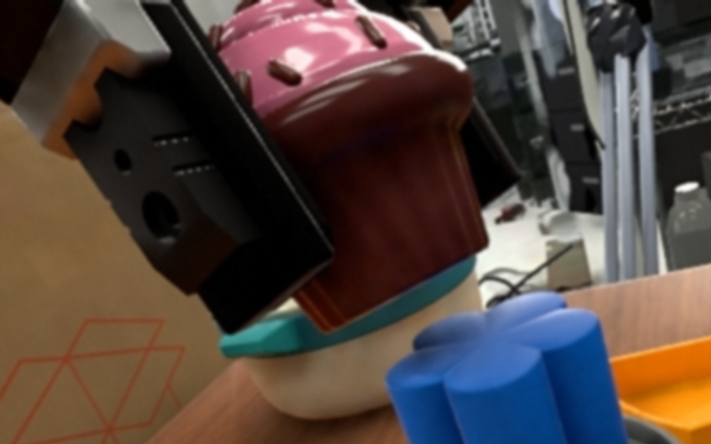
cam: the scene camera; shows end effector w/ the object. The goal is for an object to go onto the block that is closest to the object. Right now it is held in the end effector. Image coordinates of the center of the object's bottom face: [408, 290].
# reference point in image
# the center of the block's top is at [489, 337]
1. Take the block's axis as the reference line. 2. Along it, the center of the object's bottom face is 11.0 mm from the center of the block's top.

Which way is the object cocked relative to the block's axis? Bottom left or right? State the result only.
Right
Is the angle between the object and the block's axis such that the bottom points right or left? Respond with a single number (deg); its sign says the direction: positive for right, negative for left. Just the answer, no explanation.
9
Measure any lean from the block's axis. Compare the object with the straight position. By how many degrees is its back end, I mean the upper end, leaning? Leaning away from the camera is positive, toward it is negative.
+16°
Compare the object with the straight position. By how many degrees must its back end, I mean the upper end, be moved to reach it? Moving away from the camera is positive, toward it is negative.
-16°
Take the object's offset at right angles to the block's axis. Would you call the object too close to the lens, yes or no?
No
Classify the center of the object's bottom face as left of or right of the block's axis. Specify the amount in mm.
10.7 mm left
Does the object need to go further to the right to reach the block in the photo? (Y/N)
Y
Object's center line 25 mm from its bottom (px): [335, 157]
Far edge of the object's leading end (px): [415, 288]
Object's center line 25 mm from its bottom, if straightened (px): [355, 145]
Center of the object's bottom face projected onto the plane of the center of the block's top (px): [428, 346]
